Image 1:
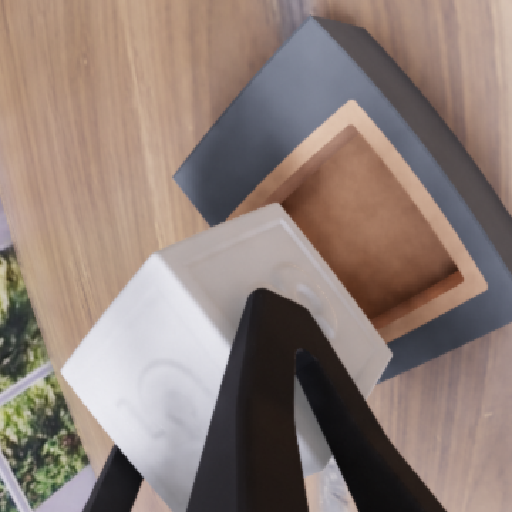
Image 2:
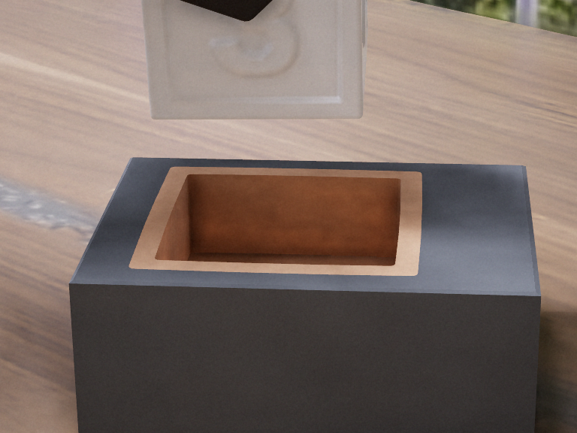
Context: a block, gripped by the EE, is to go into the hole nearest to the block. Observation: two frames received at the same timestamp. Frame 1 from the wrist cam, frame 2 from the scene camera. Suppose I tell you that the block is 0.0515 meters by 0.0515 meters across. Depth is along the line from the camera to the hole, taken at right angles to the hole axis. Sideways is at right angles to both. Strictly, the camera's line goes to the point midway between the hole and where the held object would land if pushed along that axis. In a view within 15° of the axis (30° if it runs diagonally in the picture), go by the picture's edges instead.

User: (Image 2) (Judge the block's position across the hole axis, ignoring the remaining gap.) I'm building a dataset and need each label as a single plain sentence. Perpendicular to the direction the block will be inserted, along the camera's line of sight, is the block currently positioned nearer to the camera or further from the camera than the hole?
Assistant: It is positioned further from the camera.
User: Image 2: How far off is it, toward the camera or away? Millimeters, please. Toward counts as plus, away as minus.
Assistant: -15.5 mm
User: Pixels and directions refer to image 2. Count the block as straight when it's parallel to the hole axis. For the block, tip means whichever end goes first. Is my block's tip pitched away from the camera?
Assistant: Yes.
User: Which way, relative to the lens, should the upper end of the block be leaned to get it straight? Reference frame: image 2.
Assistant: Away from the lens
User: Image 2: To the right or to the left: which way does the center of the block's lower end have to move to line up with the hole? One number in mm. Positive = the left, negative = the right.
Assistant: -4.6
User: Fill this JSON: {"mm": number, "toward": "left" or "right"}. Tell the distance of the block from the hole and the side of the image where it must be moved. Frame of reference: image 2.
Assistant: {"mm": 4.6, "toward": "right"}
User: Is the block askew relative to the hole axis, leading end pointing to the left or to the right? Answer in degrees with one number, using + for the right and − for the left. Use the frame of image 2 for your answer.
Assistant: 1
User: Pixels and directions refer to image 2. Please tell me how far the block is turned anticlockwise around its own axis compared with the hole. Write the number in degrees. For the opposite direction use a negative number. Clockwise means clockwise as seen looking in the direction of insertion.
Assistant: 1
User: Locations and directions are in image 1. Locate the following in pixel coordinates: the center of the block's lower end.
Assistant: (275, 322)
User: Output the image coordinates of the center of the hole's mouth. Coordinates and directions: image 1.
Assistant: (343, 247)
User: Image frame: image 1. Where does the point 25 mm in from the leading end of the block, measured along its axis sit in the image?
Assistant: (230, 360)
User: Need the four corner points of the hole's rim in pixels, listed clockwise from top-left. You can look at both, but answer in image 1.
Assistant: (239, 224), (351, 120), (467, 281), (334, 353)
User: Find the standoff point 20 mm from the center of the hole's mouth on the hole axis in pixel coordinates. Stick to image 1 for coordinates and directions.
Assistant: (315, 267)
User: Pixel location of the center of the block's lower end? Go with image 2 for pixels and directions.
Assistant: (264, 78)
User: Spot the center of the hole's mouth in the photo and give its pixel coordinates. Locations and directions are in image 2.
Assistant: (284, 216)
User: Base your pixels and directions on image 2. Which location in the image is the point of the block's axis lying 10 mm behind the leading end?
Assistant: (262, 41)
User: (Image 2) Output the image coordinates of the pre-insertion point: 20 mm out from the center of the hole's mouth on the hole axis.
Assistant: (283, 141)
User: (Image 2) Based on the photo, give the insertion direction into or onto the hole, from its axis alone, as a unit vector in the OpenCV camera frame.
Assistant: [0.01, 0.92, 0.38]
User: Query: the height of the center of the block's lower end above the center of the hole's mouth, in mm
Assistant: 31.3
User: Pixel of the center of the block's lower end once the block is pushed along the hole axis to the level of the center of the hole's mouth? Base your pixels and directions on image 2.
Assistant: (266, 194)
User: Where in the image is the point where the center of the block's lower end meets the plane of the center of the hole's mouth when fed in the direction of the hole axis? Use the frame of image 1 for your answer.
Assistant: (323, 284)
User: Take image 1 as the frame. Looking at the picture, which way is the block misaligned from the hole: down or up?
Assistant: Down
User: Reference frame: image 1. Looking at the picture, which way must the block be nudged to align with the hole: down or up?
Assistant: Up
